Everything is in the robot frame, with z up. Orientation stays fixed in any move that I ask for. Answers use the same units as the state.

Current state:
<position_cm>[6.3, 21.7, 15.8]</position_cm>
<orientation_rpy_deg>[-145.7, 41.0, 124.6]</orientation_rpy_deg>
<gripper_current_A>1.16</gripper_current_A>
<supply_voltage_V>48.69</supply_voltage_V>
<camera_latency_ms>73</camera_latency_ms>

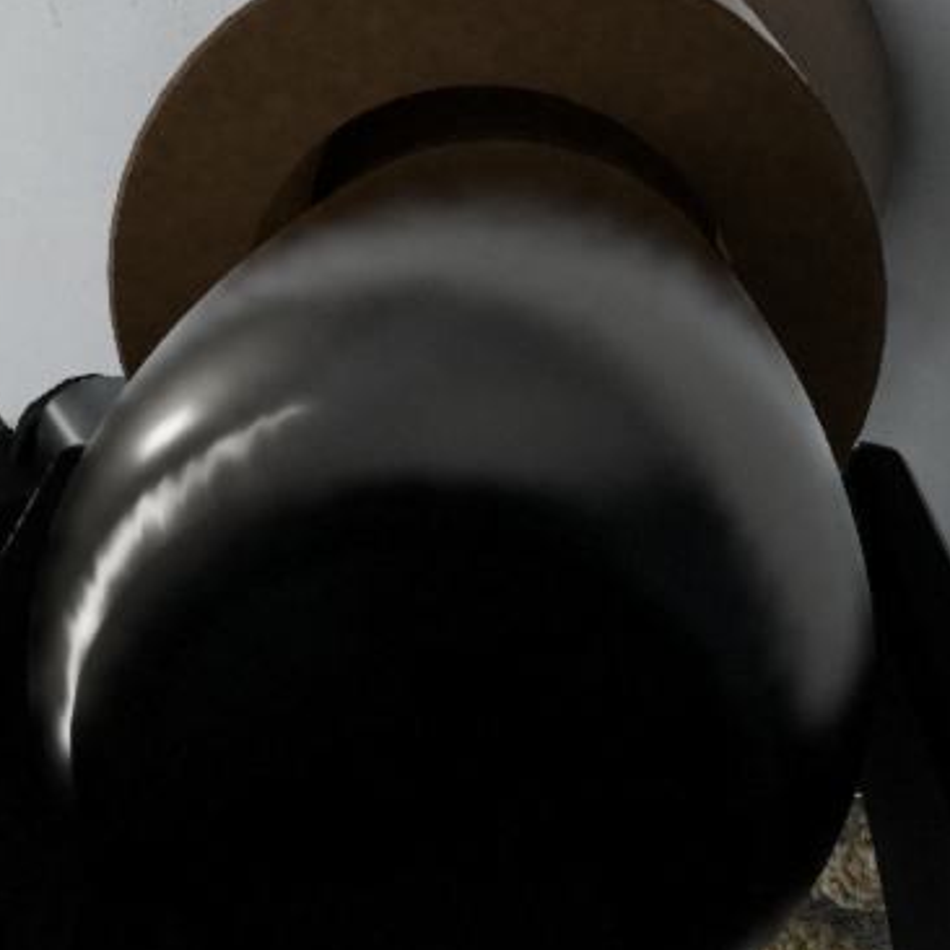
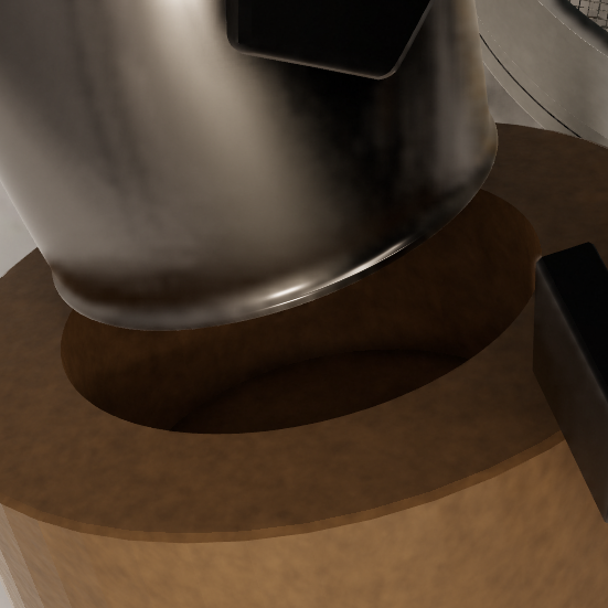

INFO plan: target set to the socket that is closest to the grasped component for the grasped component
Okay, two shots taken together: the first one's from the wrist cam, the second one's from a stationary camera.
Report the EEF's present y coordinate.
21.7 cm
